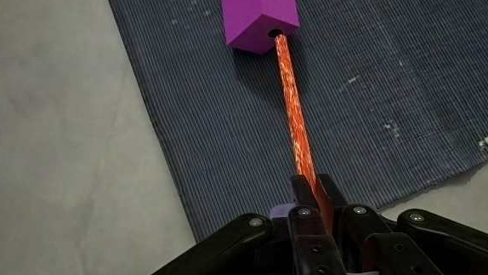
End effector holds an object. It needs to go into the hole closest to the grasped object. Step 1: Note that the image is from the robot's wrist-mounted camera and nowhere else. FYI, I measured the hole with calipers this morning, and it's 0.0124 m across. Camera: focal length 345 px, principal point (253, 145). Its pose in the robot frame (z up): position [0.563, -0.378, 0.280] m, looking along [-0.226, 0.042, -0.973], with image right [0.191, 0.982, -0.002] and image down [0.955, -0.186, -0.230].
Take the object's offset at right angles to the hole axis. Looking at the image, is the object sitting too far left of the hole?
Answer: No
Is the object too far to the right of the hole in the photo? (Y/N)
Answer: Y
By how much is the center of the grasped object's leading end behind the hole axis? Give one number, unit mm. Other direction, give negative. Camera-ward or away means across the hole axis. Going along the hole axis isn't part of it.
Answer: -5
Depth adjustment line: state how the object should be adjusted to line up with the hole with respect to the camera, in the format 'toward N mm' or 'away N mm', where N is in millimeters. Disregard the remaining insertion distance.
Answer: away 5 mm
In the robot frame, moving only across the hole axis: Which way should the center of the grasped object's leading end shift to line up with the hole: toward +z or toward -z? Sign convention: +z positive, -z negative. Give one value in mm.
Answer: -6
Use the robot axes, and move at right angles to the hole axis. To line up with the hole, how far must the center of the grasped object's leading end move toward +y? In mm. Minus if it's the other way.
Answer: -2
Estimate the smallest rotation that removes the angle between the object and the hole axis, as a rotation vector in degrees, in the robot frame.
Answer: [2, 28, 3]
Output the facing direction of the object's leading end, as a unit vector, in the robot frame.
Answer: [-0.88, 0.12, -0.47]
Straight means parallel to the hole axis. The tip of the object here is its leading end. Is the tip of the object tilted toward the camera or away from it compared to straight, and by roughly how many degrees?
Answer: Away from the camera, 28°
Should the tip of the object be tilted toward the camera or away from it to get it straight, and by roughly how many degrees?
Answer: Toward the camera, 28°
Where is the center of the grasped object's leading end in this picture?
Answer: (280, 39)
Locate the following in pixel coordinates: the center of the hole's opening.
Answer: (275, 33)
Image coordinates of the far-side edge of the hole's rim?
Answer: (275, 37)
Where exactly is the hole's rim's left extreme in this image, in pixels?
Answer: (267, 35)
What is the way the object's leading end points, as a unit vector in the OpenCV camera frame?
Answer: [-0.05, -0.75, 0.66]
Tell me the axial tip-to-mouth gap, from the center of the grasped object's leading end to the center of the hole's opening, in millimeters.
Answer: 9
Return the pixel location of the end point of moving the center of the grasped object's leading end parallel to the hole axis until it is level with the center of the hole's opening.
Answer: (278, 28)
